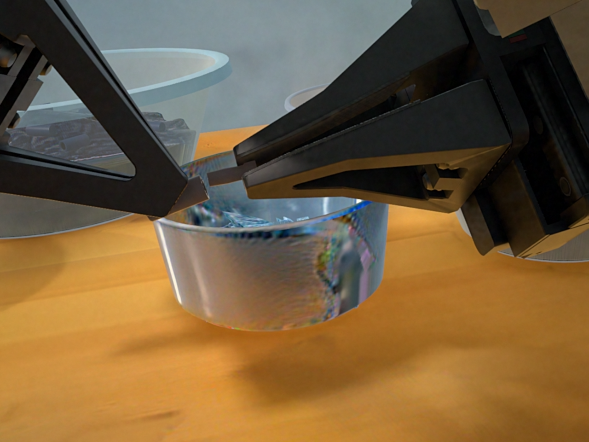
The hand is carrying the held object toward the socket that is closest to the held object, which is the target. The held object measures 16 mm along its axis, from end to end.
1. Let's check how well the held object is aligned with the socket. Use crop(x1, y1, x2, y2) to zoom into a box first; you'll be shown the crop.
crop(170, 130, 270, 230)
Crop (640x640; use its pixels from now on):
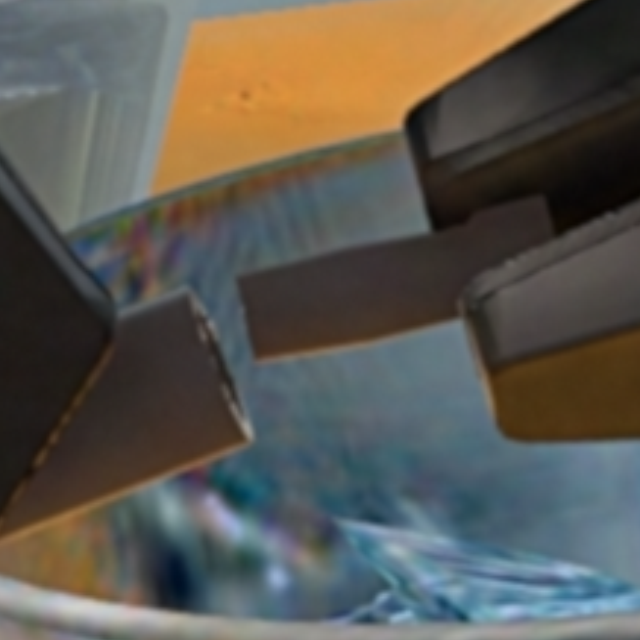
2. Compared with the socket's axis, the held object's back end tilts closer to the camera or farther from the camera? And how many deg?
farther, 5 degrees
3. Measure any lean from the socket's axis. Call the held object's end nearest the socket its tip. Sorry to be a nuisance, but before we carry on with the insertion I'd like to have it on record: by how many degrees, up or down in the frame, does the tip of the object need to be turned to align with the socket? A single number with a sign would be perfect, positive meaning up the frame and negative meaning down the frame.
-9°
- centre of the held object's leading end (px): (244, 319)
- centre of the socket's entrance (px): (219, 364)
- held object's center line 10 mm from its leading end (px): (437, 277)
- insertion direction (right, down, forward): [-0.93, 0.36, -0.01]
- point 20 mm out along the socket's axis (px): (590, 223)
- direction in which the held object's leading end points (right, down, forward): [-0.97, 0.22, -0.11]
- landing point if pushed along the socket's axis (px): (208, 333)
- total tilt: 10 degrees
